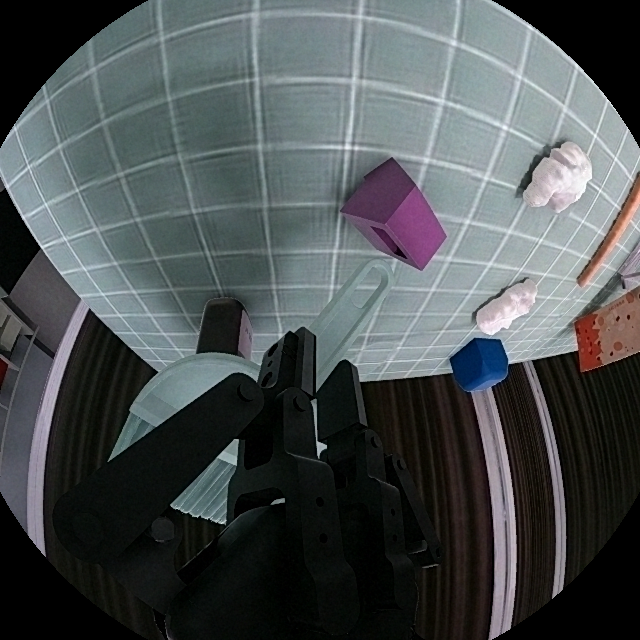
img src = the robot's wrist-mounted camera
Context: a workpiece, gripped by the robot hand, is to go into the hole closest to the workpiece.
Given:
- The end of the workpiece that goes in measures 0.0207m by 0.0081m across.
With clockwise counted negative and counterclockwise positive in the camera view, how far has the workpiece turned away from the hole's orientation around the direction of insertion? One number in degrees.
+14°
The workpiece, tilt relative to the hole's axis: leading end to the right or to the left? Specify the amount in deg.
Left, 1°
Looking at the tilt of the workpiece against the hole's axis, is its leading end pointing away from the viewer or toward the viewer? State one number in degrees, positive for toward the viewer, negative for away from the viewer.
-13
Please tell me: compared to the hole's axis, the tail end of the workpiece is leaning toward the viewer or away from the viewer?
Toward
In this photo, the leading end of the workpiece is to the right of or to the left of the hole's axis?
Right
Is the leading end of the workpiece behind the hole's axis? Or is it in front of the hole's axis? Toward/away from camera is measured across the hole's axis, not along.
Behind
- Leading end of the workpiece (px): (385, 264)
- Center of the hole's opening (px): (389, 242)
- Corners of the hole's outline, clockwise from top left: (368, 225), (384, 230), (409, 260), (393, 253)
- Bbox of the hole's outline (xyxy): [368, 225, 409, 260]
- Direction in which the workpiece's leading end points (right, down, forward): [0.62, -0.78, 0.08]
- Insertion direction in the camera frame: [0.61, -0.78, -0.16]
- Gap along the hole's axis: 9.0 mm
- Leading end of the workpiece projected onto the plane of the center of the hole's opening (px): (395, 251)
